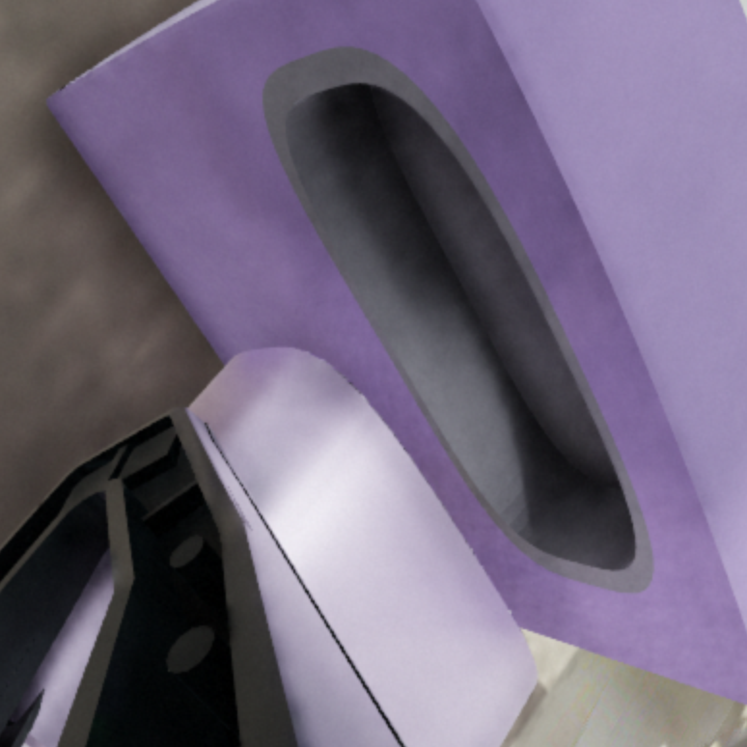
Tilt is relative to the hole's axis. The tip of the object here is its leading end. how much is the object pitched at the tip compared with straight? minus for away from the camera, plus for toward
-7°

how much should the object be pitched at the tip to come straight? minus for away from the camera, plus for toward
+7°

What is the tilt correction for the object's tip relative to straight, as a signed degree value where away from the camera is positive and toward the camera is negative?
-7°

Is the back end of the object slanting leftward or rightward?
It slants rightward.

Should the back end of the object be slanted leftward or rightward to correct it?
It should be slanted leftward.

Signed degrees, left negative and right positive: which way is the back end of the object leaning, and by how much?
+7°

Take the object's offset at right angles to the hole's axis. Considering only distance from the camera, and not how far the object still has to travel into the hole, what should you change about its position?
Move it closer to the camera

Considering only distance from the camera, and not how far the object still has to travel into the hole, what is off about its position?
It is too far from the camera

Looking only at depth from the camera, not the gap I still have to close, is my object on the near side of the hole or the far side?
It's on the far side.
